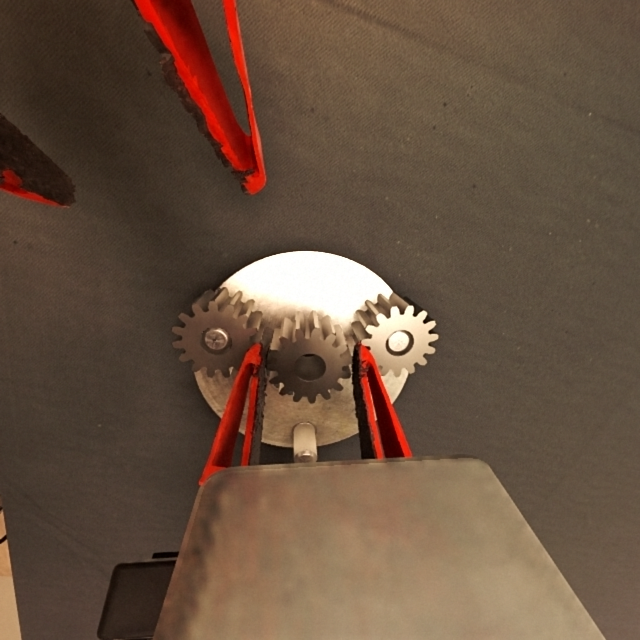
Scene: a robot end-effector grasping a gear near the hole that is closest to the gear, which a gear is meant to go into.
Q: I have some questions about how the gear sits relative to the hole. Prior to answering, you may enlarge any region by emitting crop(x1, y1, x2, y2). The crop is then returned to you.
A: crop(190, 200, 440, 450)
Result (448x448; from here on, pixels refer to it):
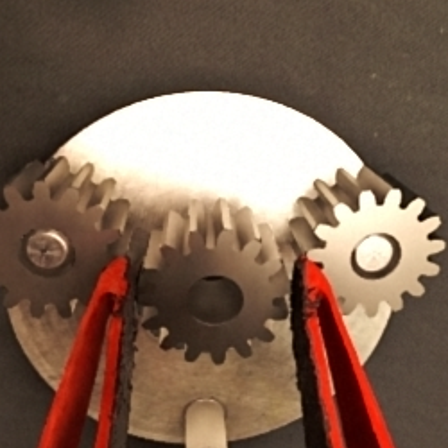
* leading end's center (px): (211, 259)
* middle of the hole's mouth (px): (207, 292)
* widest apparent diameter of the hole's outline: 145 px
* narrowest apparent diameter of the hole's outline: 126 px
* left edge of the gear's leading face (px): (144, 266)
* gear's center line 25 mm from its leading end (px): (214, 299)
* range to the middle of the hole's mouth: 18.0 cm
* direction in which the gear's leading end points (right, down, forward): [-0.07, -0.36, 0.93]
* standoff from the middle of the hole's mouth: 11.0 mm
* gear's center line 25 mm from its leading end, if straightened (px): (216, 299)
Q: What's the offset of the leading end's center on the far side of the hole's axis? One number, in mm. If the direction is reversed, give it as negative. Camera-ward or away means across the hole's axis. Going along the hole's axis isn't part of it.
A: -18.0
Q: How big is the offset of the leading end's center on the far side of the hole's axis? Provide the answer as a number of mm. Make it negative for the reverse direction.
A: -18.0
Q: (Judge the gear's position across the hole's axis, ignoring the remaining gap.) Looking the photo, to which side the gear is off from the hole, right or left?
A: Right
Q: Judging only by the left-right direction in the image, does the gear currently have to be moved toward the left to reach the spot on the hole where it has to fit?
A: Yes
